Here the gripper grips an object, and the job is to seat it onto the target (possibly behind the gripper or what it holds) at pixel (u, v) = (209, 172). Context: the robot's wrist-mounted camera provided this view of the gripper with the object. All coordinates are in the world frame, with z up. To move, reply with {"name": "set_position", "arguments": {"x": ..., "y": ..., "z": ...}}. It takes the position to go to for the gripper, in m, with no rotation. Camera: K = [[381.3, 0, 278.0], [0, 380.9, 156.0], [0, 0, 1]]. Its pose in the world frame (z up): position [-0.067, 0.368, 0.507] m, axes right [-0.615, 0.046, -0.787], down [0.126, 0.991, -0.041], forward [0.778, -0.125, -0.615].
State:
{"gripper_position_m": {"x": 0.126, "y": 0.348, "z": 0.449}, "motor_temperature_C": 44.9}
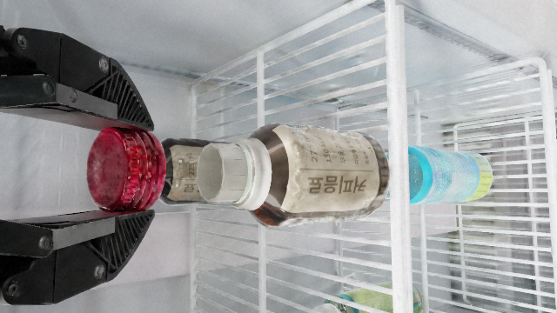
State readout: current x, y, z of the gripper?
{"x": 0.126, "y": 0.348, "z": 0.449}
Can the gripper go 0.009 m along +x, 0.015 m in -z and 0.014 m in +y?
{"name": "set_position", "arguments": {"x": 0.135, "y": 0.362, "z": 0.434}}
